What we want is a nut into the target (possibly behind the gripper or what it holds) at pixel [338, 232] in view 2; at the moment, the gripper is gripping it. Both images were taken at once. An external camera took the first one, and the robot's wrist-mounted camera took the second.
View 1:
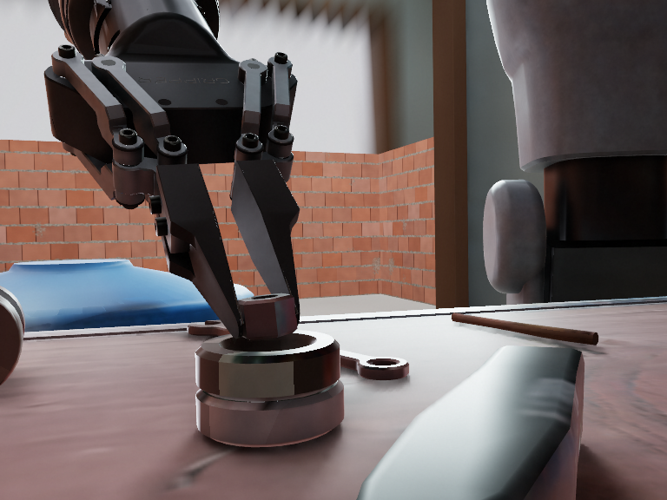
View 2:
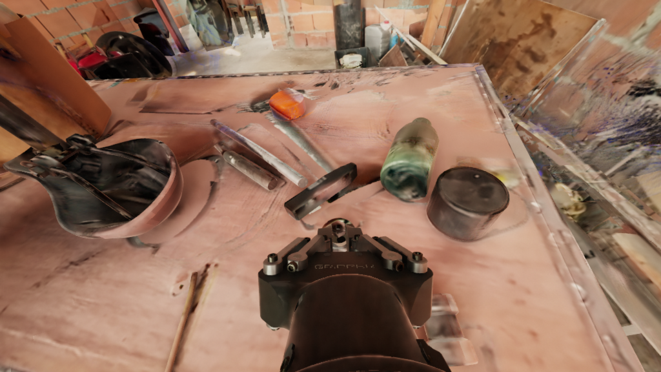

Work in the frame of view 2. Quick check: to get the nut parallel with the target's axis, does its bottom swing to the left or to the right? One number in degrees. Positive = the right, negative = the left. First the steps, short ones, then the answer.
Bottom at x=338, y=231
10 mm back along its center line: x=338, y=226
If it were straight, that would be at x=337, y=226
The difference has a component of 0.8 px to the right
At about 0.98 px/mm, that's 0.8 / 0.98 = 0.8 mm
Its top leans asin(0.8 / 10) = 5° that way, so its bottom points to the left
Answer: 5
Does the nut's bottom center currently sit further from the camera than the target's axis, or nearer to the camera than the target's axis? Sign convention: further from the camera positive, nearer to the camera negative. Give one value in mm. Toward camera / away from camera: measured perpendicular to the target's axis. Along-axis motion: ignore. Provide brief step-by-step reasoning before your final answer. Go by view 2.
View 2: bottom at x=338, y=231, target at x=338, y=232
View 1: bottom at x=268, y=334, target at x=268, y=341
Let g be the gap along the axis, d the offset away from view 2's camera, and s the offset to the right in view 2
s ≈ -0.1 mm
In view 2 it looks 0.9 mm out along the axis: 0.5 g + 0.87 d = 0.9
In view 1 it looks 1.9 mm out along the axis: 0.98 g - 0.17 d - 0.07 s = 1.9
Solving: g = 1.9 mm, d = -0.1 mm
Answer: -0.1
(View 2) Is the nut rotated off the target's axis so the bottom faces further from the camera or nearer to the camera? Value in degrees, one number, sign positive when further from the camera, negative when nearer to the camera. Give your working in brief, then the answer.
If it were straight, the nut would be seen about 30° from end-on
It's seen about 28° from end-on
Its top leans 30 - 28 = 2° nearer to the camera, so its bottom points further from the camera
Answer: 2
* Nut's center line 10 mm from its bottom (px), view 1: x=264, y=297
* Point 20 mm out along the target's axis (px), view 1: x=266, y=266
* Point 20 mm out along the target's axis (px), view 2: x=336, y=222
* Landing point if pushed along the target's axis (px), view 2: x=338, y=232
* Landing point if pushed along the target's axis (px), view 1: x=268, y=341
